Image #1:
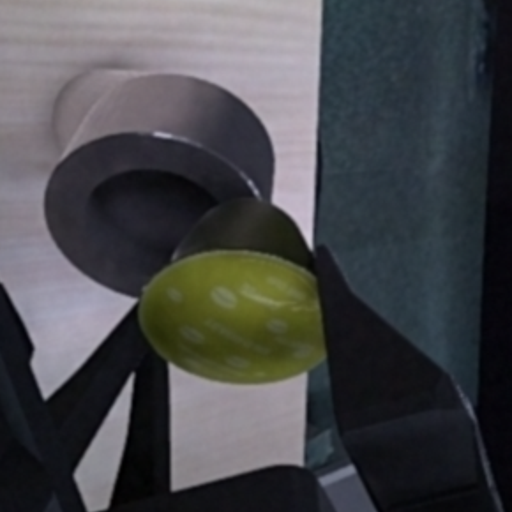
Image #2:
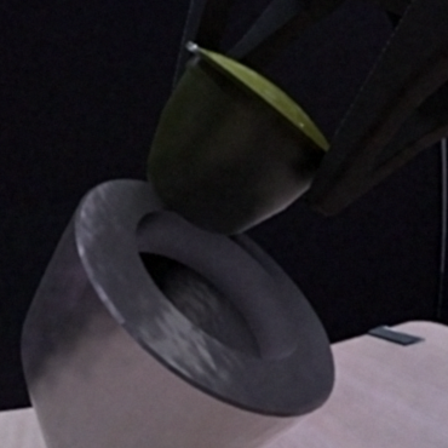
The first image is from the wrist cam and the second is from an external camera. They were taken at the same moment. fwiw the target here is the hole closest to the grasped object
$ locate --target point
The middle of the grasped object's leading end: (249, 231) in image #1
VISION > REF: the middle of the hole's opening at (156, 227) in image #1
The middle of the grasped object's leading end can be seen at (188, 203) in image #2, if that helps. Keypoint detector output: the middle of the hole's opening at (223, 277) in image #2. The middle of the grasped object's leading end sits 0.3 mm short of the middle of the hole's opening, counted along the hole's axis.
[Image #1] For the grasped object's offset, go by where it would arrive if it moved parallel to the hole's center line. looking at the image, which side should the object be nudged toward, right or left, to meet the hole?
left
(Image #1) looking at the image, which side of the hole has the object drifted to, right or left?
right
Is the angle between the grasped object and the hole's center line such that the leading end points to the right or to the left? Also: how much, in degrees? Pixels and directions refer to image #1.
Left, 1°
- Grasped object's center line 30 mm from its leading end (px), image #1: (241, 308)
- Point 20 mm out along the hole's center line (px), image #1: (141, 274)
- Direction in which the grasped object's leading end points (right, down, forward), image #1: [0.03, -0.55, 0.84]
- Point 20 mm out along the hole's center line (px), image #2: (281, 211)
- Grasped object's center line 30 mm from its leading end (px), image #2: (257, 119)
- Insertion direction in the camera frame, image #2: [-0.64, 0.69, 0.34]
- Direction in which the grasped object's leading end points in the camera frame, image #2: [-0.65, 0.69, 0.32]
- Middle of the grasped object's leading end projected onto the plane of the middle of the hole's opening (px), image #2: (187, 204)
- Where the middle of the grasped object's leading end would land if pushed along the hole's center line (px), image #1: (250, 231)
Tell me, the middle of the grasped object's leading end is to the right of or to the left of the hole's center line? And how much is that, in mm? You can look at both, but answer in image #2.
Left, 18 mm
